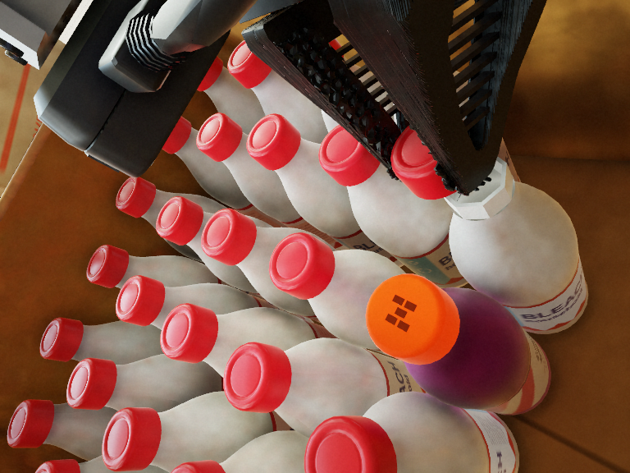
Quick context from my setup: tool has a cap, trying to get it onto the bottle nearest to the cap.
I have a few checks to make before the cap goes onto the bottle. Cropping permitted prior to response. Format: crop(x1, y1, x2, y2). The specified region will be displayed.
crop(340, 90, 560, 310)
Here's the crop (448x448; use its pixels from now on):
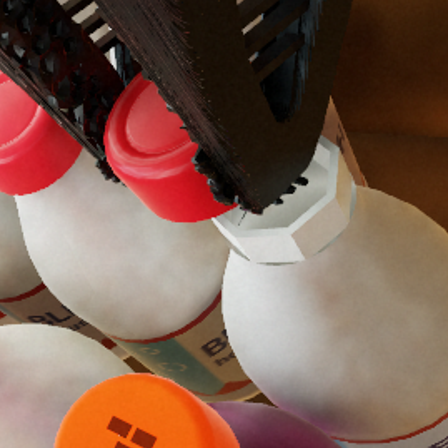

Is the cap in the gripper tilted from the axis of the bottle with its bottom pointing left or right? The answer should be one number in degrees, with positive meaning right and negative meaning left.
5

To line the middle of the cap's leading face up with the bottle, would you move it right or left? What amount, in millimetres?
right, 6.1 mm

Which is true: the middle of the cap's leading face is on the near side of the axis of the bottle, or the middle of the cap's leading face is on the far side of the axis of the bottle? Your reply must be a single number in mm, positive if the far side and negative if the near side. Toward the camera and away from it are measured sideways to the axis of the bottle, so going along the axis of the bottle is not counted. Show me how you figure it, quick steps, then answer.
Bottom at [209, 152], bottle at [268, 179]
Gap along the axis ≈ 3.1 mm
Pushed straight on, it lands at [214, 161]
Its miss has a component of 43.1 px to the far side
Scale that way ≈ 4.53 px/mm
Offset = 43.1 / 4.53 = 9.5 mm
Final answer: 9.5

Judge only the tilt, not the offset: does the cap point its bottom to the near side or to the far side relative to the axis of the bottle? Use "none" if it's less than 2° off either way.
near side

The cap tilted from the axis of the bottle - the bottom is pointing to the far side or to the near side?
near side
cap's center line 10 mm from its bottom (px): [182, 121]
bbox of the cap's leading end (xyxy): [138, 84, 289, 222]
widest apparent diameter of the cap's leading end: 171 px
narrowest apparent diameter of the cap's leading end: 113 px
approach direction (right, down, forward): [0.57, 0.37, 0.74]
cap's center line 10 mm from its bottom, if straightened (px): [190, 124]
